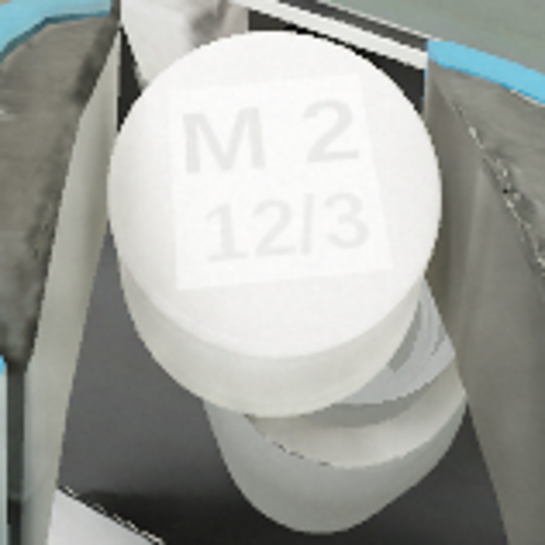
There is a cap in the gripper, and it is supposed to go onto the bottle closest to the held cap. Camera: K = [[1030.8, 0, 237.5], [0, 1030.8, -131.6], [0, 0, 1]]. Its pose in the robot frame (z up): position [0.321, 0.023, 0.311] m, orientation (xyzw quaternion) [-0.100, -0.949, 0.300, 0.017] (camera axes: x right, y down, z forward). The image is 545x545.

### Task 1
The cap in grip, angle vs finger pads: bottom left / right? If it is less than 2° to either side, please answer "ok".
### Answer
ok

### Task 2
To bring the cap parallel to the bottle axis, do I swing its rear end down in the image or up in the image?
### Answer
Down

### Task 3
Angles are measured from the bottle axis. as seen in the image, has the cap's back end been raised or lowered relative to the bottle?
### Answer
it's been raised.

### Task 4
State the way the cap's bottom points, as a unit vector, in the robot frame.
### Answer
[0.03, 0.06, -1.00]

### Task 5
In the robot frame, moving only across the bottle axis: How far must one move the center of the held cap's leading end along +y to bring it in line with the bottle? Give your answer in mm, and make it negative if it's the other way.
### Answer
3.4

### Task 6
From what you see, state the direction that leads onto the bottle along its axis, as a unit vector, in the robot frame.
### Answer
[0.00, 0.00, -1.00]

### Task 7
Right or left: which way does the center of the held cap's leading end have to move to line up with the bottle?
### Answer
Right

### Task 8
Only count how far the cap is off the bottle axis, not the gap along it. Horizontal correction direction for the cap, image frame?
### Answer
right

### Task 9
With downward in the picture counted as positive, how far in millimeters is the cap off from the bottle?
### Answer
-1.1 mm

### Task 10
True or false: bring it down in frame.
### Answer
True

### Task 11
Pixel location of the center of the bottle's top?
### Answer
[352, 266]

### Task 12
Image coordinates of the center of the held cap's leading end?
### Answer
[270, 250]

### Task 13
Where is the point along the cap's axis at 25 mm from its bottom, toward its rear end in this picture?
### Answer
[273, 181]

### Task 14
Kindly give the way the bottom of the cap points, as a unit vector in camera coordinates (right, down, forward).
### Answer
[0.01, 0.62, 0.78]

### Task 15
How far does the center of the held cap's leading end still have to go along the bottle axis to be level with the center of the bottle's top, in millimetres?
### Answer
Unclear from nearly end-on: probably 0 to 9 mm. A look from the side would help.

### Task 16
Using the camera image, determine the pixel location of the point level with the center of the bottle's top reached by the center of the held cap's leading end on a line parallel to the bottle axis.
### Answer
[270, 258]
